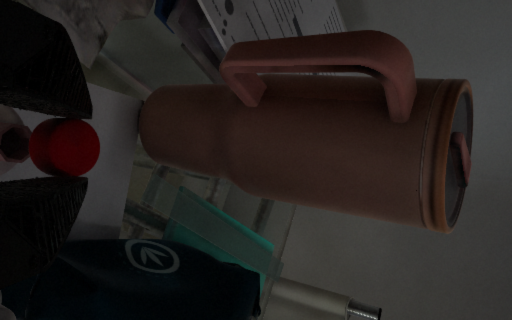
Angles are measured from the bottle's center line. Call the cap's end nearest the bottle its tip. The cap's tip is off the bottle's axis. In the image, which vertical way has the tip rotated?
Down

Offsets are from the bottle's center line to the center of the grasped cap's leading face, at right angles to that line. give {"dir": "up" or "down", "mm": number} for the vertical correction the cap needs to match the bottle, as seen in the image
{"dir": "down", "mm": 1.1}

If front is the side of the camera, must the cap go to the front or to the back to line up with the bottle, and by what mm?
To the back, 2.6 mm.

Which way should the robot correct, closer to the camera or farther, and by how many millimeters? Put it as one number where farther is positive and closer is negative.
+2.6 mm

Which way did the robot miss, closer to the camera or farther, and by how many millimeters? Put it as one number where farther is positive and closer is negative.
-2.6 mm
